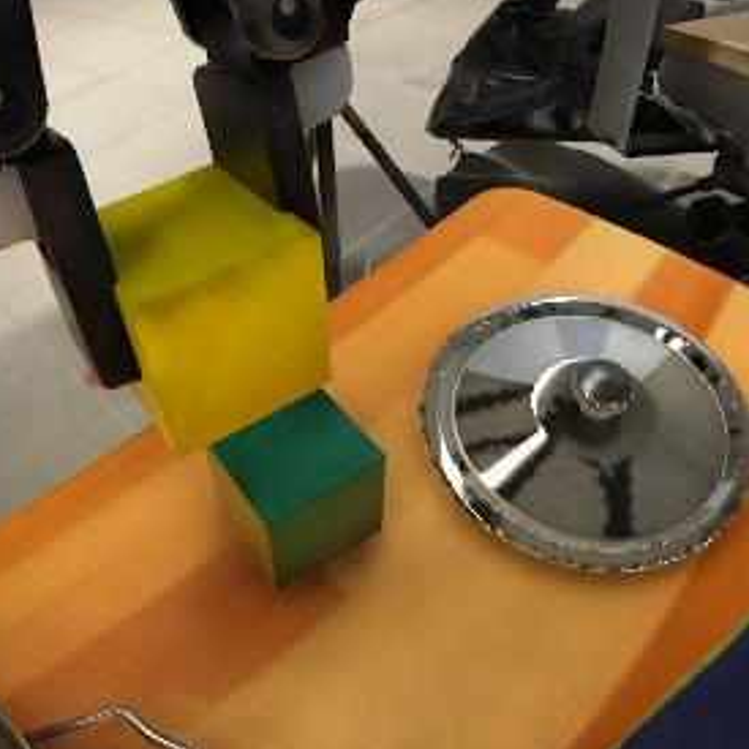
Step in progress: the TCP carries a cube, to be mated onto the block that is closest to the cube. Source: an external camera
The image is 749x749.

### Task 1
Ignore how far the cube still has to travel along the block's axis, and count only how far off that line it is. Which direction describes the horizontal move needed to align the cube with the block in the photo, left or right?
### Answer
Right
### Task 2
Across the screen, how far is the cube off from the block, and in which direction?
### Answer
12.1 mm to the left
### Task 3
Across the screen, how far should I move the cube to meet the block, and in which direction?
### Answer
12.1 mm to the right
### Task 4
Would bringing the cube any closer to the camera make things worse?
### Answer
Yes
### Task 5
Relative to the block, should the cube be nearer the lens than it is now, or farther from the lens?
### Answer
Farther
